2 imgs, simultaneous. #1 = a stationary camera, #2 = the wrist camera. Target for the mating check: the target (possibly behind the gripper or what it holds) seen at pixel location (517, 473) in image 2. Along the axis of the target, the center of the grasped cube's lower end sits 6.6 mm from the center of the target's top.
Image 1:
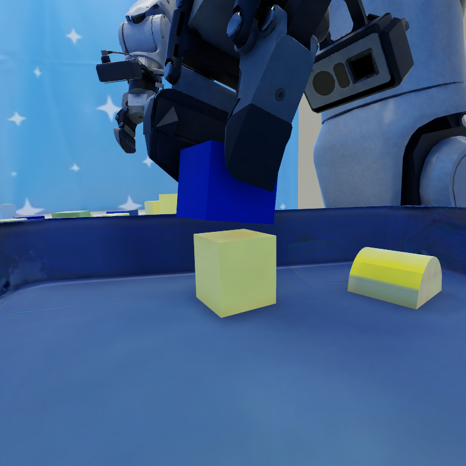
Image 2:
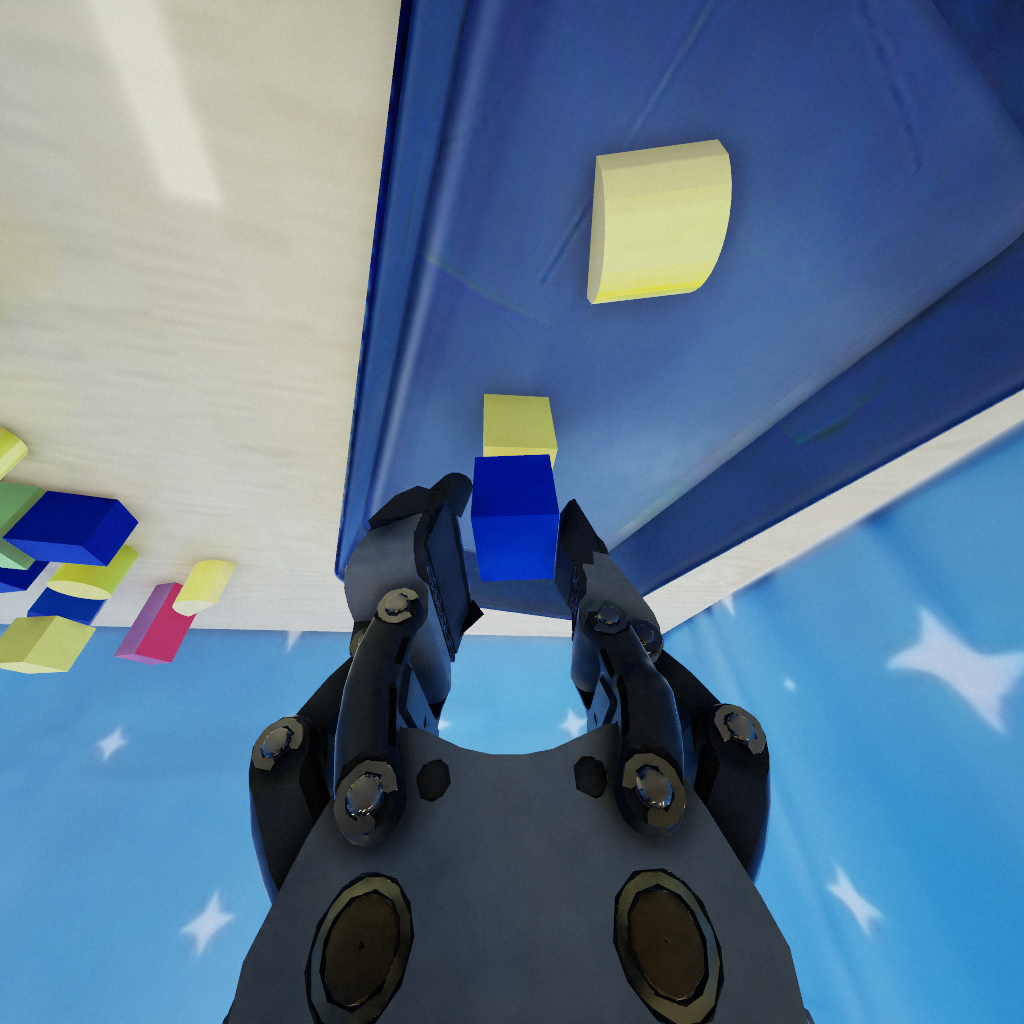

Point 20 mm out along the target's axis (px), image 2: [520, 513]
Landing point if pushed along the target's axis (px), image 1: [224, 234]
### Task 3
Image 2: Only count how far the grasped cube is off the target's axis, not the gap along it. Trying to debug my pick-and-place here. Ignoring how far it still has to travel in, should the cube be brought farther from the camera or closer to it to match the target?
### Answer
Closer
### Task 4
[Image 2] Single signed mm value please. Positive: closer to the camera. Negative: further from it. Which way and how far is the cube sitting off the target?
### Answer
-3.0
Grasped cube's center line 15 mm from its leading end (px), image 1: [227, 187]
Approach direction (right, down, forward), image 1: [0.02, 0.99, 0.15]
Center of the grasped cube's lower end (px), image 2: [513, 491]
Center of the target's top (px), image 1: [233, 234]
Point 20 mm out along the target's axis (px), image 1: [232, 190]
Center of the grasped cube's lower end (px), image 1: [224, 220]
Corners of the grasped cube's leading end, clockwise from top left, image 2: [475, 457], [549, 454], [545, 519], [483, 522]
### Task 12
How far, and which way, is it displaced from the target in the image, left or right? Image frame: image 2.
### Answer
2.2 mm left
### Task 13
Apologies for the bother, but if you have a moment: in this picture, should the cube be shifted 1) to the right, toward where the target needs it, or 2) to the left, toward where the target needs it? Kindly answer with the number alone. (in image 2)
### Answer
1
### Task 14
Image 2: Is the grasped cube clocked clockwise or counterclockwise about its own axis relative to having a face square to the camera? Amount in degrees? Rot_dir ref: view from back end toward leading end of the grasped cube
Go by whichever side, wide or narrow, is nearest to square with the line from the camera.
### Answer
0°
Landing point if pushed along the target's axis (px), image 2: [512, 478]
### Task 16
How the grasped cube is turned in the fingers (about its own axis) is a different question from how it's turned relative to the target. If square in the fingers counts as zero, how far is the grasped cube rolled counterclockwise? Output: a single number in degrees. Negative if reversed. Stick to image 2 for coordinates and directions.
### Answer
0
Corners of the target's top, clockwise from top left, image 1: [192, 233], [244, 228], [276, 235], [218, 242]
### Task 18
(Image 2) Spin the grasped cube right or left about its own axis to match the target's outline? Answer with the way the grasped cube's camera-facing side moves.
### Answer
Right
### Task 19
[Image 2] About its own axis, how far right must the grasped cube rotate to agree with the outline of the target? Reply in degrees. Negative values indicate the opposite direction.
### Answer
+6
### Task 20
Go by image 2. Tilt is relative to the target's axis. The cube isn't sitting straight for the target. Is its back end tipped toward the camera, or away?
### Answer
Toward
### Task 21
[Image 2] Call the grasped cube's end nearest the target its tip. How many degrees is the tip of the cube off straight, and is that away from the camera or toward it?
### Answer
8°, away from the camera
